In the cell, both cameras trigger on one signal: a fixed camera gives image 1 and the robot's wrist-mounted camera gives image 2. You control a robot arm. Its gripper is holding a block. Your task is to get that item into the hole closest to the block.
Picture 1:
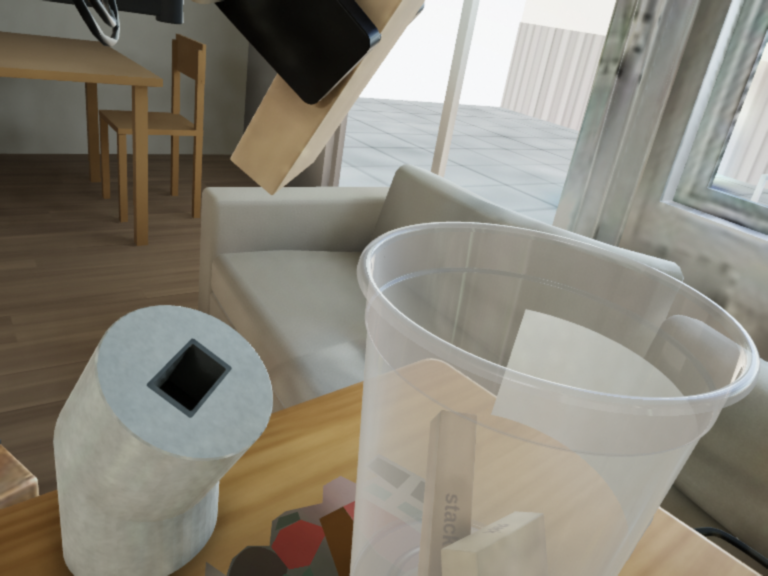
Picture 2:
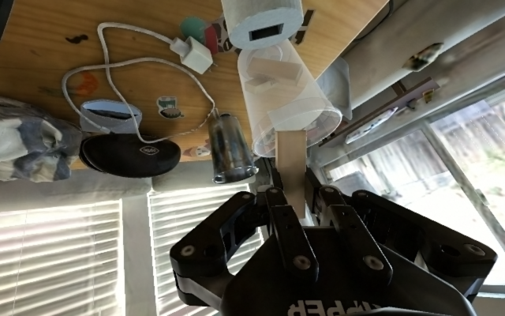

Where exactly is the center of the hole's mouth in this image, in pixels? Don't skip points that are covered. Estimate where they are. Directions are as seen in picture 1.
(191, 376)

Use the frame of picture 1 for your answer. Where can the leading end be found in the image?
(273, 161)

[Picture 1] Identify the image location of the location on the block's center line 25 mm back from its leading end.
(316, 93)

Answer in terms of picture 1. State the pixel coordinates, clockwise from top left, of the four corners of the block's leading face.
(228, 159), (275, 128), (313, 162), (271, 197)

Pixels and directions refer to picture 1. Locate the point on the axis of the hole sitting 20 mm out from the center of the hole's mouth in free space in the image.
(216, 341)

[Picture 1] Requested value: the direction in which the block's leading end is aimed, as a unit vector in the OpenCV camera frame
[-0.54, 0.53, 0.65]

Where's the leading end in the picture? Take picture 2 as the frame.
(290, 130)

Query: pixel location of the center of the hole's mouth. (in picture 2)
(265, 32)

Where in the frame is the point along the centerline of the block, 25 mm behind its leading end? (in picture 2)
(290, 160)

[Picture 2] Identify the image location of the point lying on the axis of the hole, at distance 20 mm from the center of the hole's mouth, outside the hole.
(270, 57)

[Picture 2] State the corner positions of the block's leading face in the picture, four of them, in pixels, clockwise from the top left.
(274, 130), (301, 129), (306, 130), (277, 131)

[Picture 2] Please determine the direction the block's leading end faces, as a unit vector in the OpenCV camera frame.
[-0.04, -0.98, -0.18]

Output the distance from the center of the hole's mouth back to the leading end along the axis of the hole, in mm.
83.6 mm

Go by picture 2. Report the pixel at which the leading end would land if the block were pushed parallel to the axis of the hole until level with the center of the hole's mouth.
(270, 21)

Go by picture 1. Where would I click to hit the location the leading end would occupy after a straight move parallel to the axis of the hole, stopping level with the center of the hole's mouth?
(157, 341)

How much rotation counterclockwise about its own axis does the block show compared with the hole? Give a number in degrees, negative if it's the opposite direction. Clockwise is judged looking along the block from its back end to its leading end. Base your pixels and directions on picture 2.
-2

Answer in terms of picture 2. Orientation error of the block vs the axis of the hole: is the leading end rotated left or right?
right

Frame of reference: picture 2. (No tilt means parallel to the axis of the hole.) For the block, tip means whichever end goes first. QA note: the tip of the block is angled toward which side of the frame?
Right

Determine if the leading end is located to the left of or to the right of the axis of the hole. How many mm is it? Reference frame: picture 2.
right, 5.5 mm

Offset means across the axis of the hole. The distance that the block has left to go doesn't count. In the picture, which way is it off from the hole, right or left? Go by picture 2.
right

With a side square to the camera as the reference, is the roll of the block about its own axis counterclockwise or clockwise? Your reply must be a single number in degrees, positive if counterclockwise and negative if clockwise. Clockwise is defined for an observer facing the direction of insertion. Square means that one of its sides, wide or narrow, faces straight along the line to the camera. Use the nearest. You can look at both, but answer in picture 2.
-12

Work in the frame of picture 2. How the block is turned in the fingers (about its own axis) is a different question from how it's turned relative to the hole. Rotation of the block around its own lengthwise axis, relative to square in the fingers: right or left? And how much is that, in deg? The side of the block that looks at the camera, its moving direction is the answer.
right, 2 degrees

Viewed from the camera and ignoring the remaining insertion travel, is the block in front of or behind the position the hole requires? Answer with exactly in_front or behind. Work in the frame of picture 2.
in_front

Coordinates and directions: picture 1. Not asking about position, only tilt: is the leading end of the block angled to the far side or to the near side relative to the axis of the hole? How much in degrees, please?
far side, 10 degrees

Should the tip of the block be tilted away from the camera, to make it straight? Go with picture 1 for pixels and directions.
No
